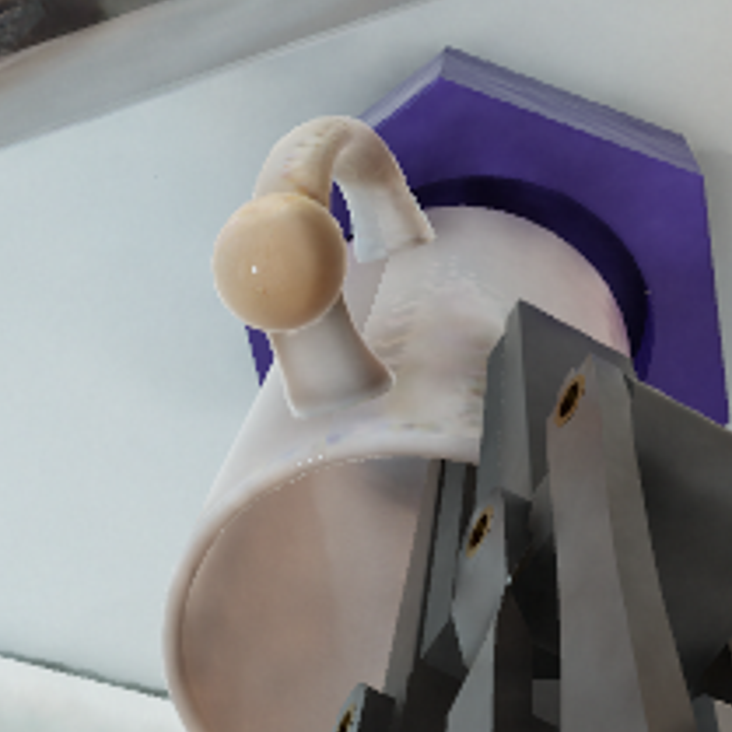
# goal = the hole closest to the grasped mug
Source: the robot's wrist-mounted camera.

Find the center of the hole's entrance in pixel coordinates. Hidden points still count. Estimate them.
(484, 336)

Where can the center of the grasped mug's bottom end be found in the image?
(462, 355)

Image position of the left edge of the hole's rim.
(313, 321)

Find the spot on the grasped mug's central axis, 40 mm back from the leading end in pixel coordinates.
(447, 452)

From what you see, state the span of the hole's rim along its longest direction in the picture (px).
340 px

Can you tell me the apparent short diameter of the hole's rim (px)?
305 px

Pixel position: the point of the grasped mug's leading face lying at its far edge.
(449, 495)

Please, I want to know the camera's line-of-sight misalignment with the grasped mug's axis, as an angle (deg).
30°

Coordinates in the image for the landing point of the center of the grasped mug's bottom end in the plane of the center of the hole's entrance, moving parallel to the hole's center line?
(463, 346)

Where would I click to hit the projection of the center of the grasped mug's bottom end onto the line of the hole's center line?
(483, 345)

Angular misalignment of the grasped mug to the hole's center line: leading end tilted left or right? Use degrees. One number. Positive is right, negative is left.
1

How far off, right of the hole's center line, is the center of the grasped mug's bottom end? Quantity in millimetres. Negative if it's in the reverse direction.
-5.0

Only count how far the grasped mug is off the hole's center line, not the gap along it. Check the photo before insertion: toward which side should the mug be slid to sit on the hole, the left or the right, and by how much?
The right, 5.0 mm

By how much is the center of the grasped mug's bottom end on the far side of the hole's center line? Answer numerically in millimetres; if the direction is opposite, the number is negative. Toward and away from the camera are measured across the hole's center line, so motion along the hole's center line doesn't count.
3.4
